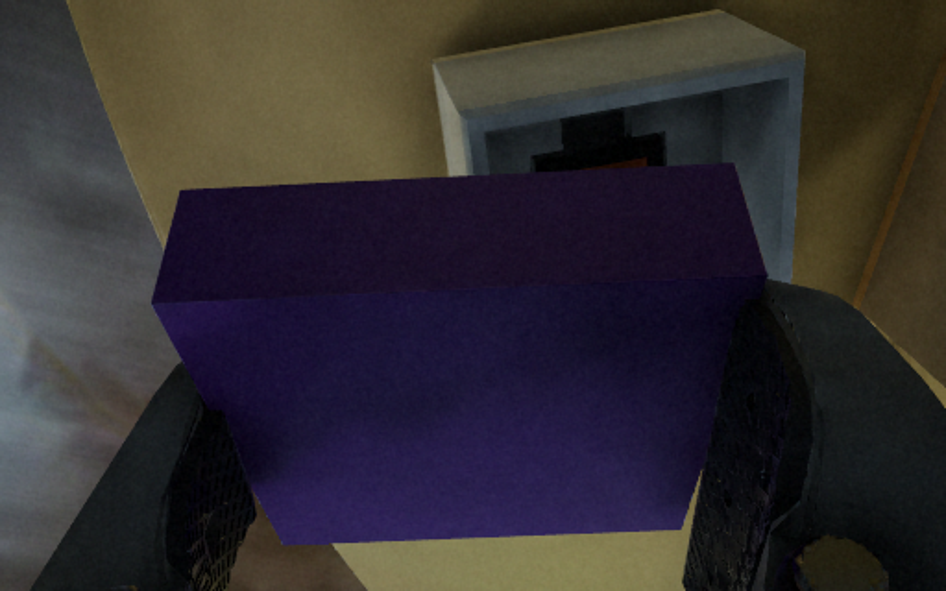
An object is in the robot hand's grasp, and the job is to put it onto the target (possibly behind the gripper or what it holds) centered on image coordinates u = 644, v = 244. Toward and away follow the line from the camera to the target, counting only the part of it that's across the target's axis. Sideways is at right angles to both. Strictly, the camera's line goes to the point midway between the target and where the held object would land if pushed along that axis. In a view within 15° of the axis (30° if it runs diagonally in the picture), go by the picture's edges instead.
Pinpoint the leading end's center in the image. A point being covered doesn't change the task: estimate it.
(469, 336)
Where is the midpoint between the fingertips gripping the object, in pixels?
(471, 348)
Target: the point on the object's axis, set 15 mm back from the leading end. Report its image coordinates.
(471, 425)
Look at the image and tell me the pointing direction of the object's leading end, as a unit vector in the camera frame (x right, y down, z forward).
[-0.02, -0.79, 0.62]
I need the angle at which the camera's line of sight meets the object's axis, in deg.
54°
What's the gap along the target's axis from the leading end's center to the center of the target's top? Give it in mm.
22.7 mm
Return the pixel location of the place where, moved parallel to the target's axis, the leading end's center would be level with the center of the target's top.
(447, 267)
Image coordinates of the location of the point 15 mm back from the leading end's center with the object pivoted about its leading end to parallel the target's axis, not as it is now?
(487, 394)
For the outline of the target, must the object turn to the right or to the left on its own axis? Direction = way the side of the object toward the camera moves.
Left
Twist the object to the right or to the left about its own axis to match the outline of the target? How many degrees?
Left, 2°
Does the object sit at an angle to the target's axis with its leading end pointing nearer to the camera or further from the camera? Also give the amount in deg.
Nearer, 17°
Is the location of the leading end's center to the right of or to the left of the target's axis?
Left
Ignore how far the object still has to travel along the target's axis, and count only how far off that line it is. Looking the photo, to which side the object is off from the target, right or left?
Left
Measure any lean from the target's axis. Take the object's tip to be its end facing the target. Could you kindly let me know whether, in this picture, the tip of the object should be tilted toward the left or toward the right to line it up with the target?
The tip should be tilted toward the left.
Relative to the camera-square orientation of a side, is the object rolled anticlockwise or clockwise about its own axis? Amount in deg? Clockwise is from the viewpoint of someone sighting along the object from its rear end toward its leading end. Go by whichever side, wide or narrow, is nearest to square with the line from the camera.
Anticlockwise, 2°
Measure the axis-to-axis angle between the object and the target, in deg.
24°
